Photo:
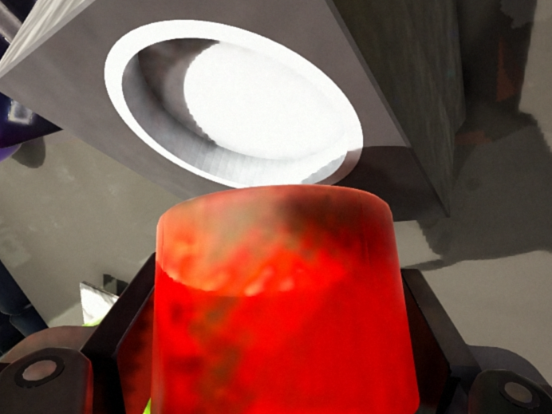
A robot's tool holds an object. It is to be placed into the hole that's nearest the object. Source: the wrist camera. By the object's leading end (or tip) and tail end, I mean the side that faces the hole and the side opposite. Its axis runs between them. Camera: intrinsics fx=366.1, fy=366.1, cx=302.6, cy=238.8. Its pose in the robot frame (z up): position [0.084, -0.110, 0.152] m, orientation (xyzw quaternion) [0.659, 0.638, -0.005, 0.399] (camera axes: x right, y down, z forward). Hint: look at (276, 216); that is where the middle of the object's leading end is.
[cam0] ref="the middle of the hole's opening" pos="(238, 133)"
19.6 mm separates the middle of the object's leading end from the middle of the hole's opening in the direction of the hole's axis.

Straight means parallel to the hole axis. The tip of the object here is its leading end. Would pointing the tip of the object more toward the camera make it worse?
Yes

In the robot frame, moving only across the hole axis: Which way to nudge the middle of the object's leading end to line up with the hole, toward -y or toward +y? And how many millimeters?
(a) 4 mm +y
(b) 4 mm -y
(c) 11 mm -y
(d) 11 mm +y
c

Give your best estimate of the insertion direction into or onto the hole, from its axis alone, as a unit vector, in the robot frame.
[-0.57, -0.15, -0.80]

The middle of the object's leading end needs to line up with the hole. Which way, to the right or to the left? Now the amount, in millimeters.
14 mm left

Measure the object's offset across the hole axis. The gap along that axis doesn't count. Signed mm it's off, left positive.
-14 mm

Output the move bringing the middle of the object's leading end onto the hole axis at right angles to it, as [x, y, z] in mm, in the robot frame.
[-6.3, -10.9, 6.6]

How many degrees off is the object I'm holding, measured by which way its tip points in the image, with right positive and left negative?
-16.8°

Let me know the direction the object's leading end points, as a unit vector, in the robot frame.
[-0.76, -0.28, -0.58]

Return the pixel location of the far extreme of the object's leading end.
(261, 236)

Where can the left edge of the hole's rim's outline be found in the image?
(123, 98)

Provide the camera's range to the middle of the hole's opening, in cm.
9.9 cm

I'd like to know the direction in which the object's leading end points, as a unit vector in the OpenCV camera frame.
[-0.08, -0.98, 0.16]

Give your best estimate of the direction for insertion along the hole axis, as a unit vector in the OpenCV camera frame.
[0.18, -0.92, 0.34]

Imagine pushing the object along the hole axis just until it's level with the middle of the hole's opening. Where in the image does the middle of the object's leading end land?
(291, 148)

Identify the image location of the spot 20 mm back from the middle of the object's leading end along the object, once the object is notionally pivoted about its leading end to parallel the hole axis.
(257, 296)
